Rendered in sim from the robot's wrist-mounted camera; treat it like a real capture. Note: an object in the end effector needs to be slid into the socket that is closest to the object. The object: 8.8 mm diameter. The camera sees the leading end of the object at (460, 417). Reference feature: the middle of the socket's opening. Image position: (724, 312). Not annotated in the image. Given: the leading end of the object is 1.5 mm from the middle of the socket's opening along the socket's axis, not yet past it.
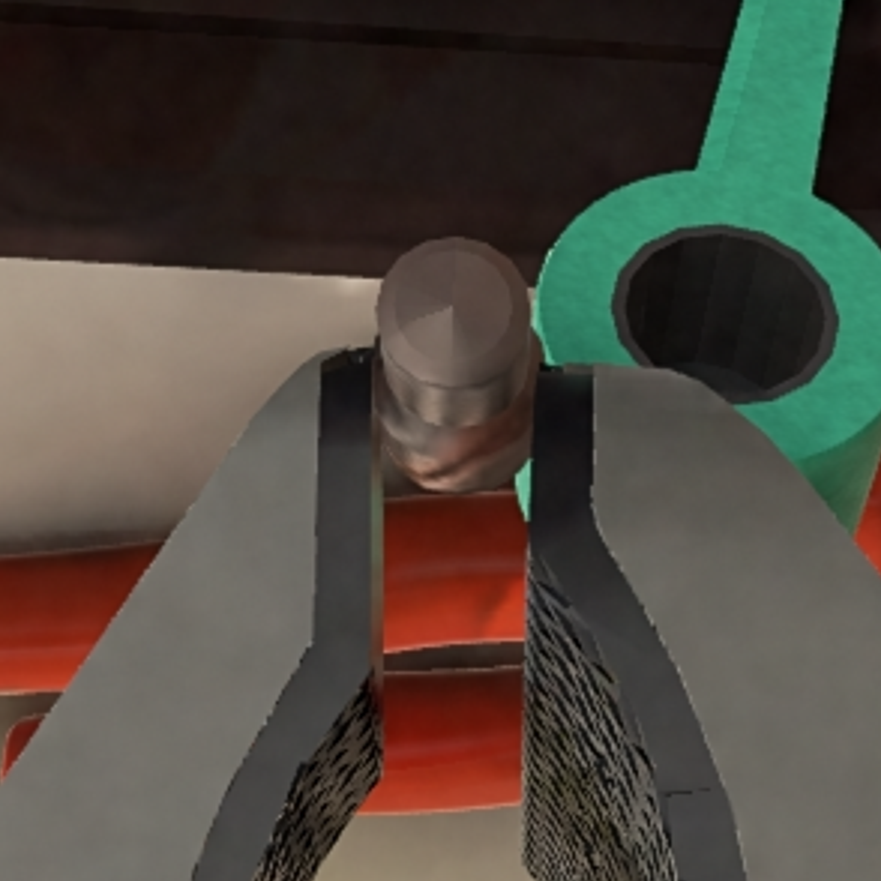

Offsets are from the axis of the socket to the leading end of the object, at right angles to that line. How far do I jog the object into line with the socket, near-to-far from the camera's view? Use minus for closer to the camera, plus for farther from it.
+11.0 mm
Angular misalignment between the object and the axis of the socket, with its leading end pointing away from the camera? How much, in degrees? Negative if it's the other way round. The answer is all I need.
21
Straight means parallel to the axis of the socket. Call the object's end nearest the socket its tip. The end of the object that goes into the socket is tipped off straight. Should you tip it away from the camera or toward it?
toward
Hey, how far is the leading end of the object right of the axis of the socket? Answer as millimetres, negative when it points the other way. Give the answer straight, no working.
-13.2
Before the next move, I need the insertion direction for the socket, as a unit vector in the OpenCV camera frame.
[-0.05, 0.58, 0.81]
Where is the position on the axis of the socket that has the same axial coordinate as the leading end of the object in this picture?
(728, 295)
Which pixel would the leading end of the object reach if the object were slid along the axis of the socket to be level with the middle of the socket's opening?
(459, 433)
